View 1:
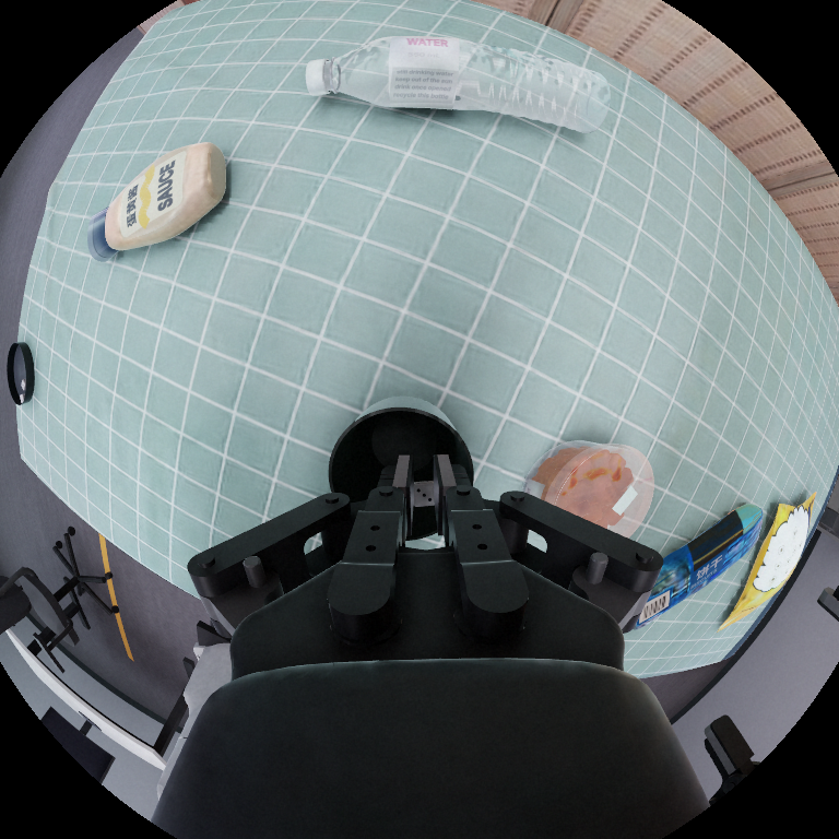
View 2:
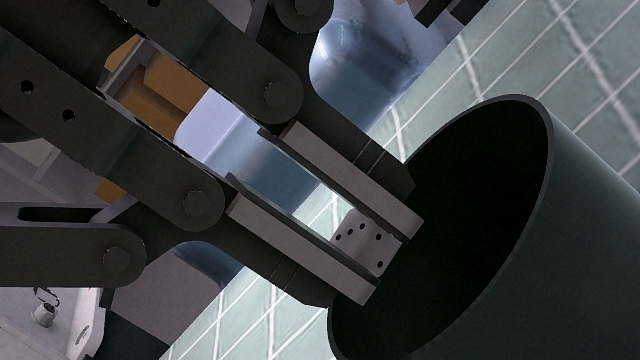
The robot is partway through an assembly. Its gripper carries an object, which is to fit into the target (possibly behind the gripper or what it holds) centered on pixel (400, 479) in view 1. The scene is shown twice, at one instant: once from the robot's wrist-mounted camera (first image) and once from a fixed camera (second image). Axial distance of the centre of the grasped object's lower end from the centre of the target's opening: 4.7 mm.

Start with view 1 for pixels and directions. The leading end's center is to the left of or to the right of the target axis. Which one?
Right
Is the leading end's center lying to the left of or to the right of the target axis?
Right
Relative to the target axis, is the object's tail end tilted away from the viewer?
No
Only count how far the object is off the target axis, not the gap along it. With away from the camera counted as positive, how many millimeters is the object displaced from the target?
5 mm
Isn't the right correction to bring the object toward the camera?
Yes
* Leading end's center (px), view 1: [423, 491]
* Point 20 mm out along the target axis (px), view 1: [399, 497]
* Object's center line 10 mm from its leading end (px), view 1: [424, 494]
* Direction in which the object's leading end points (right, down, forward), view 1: [0.00, 0.08, 1.00]
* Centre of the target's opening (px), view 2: [431, 227]
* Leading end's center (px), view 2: [380, 252]
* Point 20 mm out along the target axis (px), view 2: [366, 180]
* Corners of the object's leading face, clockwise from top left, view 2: [379, 225], [407, 240], [381, 281], [353, 264]
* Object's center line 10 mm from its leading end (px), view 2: [353, 234]
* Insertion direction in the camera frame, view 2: [0.77, 0.55, 0.33]
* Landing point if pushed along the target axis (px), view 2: [394, 263]
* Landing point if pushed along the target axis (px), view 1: [423, 488]
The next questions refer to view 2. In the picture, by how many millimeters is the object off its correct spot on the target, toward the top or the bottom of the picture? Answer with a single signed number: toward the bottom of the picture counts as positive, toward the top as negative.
+12 mm
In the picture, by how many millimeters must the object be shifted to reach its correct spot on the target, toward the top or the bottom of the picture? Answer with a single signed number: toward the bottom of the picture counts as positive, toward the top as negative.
-12 mm
